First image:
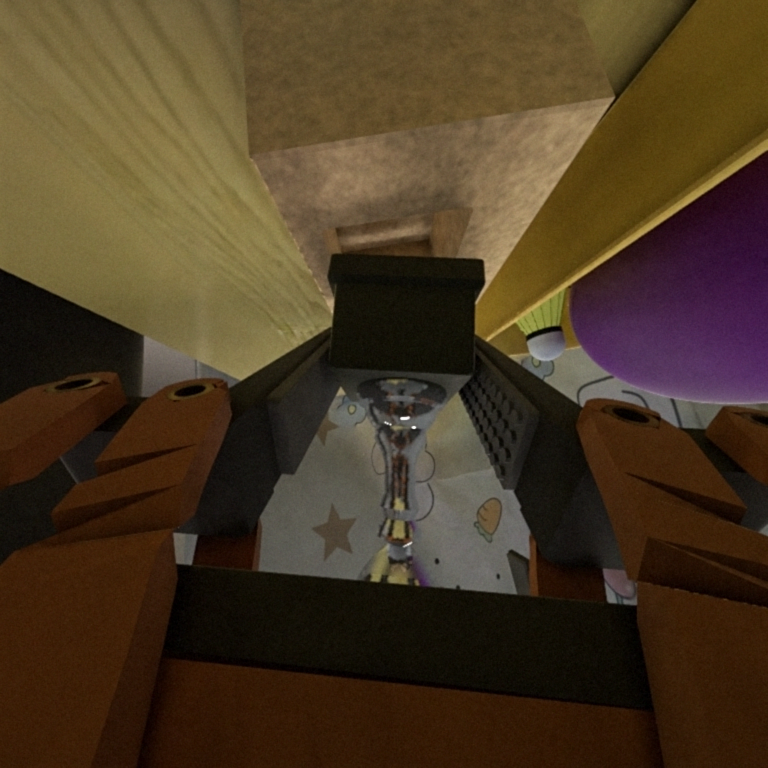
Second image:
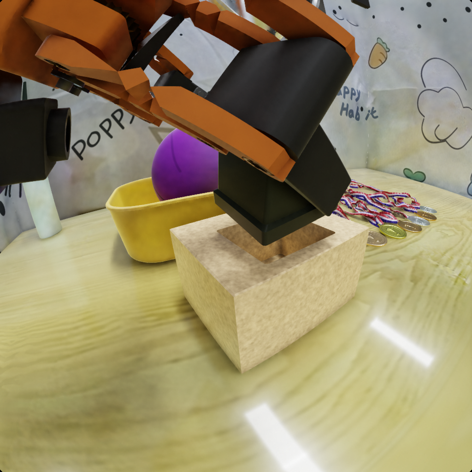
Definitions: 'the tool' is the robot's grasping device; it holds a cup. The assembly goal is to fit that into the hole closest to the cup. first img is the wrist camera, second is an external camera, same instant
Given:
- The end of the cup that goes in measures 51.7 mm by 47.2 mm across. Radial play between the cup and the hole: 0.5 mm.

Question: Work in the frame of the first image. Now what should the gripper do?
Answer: Tilt the cup's back end 11° right and 9° farther from the camera, pivoting on its leading end. Then guide it straight in.
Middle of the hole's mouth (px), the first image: (396, 271)
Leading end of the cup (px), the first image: (402, 307)
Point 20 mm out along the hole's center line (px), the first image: (403, 316)
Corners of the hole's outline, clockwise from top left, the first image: (320, 230), (474, 206), (441, 296), (349, 310)
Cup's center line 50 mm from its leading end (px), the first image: (395, 434)
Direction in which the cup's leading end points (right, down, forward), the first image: [0.07, -0.95, 0.31]
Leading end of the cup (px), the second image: (275, 204)
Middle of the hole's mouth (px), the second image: (275, 231)
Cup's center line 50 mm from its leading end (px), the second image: (275, 111)
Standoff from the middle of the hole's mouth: 0.0162 m
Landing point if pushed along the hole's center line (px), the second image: (275, 231)
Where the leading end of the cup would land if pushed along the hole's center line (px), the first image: (396, 271)
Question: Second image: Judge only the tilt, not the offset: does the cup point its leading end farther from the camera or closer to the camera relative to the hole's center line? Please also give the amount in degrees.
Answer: Farther, 14°
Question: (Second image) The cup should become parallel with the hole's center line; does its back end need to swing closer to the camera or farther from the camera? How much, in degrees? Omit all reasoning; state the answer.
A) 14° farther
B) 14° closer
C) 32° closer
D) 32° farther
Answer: A
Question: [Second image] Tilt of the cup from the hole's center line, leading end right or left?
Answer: Left
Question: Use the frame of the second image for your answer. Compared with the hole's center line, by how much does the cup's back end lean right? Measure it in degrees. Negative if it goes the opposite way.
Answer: 2
